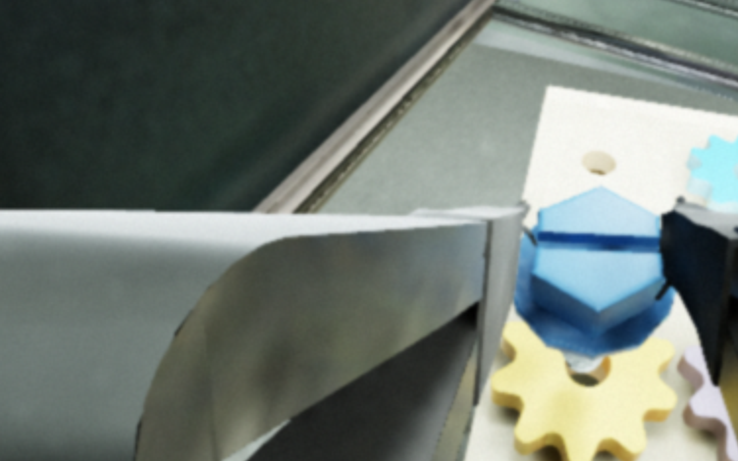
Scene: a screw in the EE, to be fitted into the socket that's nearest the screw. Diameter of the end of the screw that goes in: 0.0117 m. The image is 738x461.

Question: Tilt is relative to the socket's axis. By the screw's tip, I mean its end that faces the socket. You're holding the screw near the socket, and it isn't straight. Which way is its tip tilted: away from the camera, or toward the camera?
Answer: away
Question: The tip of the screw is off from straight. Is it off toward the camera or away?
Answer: away
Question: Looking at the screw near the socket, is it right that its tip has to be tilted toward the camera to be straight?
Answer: Yes
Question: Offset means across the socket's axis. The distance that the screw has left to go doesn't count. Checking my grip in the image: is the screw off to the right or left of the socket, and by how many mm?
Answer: Left, 1.9 mm
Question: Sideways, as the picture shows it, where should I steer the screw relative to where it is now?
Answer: Further right
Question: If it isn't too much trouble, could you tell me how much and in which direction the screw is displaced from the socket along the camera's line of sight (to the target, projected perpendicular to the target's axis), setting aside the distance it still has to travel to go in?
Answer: 4.3 mm toward the camera
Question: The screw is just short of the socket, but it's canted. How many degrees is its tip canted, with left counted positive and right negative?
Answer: -2°
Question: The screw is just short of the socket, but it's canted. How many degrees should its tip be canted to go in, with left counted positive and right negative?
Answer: +2°
